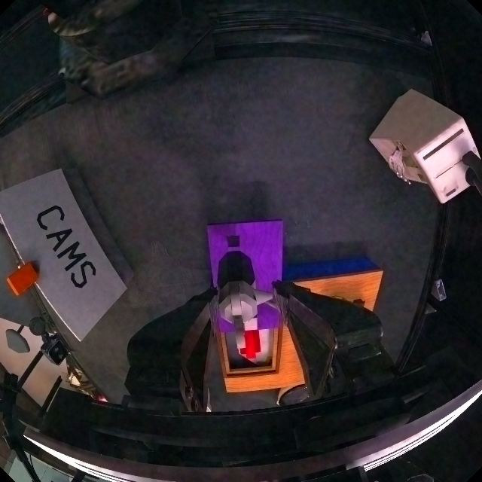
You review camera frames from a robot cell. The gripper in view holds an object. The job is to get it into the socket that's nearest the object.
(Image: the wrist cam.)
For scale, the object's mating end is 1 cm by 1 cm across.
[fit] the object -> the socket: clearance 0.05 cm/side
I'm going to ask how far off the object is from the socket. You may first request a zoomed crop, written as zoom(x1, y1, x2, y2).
zoom(190, 220, 290, 320)
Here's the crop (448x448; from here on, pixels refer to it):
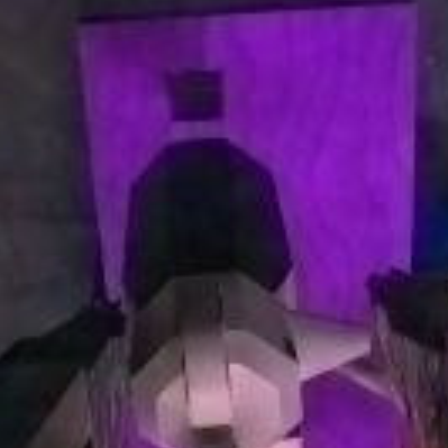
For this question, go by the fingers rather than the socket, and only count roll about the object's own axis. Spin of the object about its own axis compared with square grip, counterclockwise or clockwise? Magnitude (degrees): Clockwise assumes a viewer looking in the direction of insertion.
counterclockwise, 1°
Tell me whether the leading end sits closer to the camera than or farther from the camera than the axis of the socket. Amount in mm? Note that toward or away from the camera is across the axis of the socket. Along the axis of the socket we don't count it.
farther, 6.3 mm
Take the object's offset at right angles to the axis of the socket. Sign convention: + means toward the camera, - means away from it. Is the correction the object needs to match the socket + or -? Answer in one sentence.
The correction is +.
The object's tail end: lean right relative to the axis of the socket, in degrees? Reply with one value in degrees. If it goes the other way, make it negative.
0
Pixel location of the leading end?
[200, 153]
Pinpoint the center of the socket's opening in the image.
[197, 96]
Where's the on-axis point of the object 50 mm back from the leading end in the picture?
[208, 276]
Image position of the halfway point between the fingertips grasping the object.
[248, 302]
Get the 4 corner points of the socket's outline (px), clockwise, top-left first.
[168, 72], [222, 69], [225, 119], [171, 122]
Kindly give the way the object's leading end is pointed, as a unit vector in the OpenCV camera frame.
[-0.05, -0.34, 0.94]
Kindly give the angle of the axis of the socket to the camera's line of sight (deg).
21°
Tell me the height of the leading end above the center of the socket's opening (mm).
16.5 mm
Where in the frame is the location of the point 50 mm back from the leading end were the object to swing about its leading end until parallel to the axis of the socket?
[209, 280]
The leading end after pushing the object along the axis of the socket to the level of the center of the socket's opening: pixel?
[198, 123]
